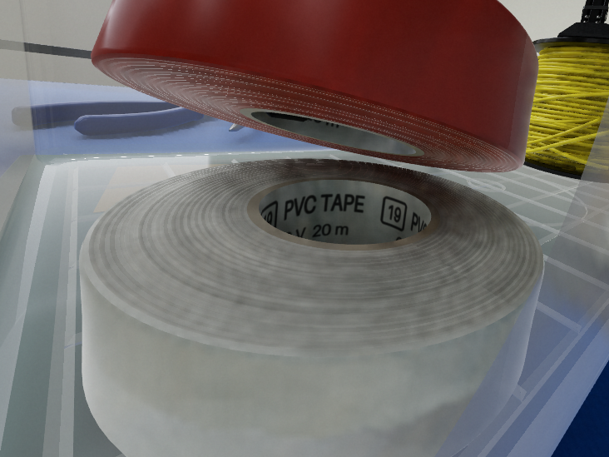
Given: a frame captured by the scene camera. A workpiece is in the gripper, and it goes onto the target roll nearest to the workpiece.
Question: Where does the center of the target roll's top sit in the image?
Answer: (350, 204)
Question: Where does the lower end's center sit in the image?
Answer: (338, 136)
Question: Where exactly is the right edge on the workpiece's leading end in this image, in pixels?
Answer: (500, 173)
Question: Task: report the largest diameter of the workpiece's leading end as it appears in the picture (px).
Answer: 447 px
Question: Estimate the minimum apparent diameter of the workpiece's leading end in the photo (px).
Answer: 55 px
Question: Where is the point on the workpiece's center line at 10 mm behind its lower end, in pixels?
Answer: (349, 89)
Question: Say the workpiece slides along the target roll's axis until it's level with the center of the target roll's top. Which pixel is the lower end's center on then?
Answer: (332, 194)
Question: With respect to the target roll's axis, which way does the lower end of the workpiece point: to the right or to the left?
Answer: left
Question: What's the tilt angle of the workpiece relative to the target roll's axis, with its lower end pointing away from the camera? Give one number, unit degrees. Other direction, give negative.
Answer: -17
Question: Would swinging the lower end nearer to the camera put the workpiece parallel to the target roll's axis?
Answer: no
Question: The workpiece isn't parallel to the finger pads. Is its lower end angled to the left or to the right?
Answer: right
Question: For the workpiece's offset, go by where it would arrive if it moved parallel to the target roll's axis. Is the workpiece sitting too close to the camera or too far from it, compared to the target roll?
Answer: Too far
